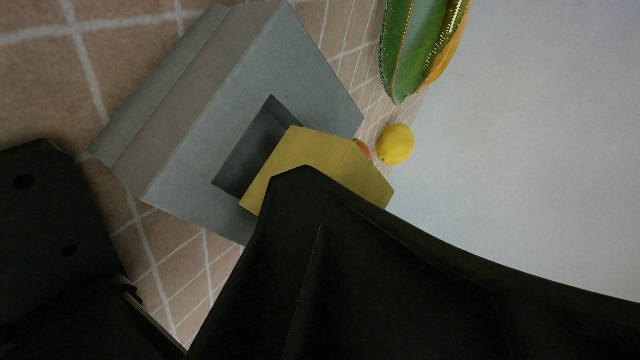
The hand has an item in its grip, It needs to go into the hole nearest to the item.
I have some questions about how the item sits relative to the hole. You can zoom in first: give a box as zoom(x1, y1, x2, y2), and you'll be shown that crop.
zoom(160, 70, 410, 320)
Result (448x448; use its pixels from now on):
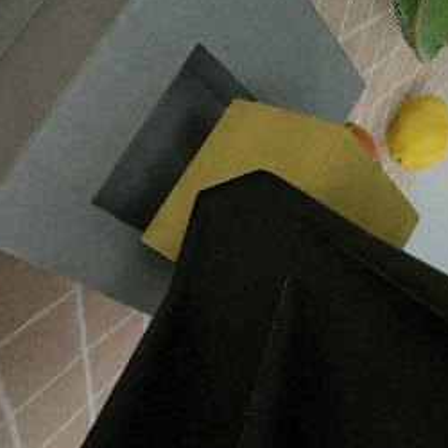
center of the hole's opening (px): [208, 168]
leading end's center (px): [237, 203]
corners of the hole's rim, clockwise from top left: [200, 38], [297, 142], [215, 277], [89, 202]
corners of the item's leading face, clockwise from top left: [233, 93], [313, 176], [240, 297], [138, 237]
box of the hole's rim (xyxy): [89, 38, 297, 277]
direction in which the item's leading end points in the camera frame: [-0.69, -0.27, 0.67]
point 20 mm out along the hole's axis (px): [268, 192]

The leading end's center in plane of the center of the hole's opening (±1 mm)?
no
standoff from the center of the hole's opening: 5 mm
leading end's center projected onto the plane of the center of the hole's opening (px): [223, 197]

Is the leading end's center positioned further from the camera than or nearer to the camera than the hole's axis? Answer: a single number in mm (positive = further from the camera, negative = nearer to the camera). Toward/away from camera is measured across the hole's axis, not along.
7

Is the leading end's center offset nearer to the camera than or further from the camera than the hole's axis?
further

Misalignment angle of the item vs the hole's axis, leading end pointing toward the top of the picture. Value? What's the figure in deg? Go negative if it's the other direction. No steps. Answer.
0

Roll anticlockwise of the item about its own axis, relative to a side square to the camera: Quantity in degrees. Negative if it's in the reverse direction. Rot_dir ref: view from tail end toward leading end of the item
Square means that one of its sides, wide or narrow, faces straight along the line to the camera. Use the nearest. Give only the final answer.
-11

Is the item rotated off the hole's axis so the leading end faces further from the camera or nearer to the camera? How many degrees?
0°
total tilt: 0°
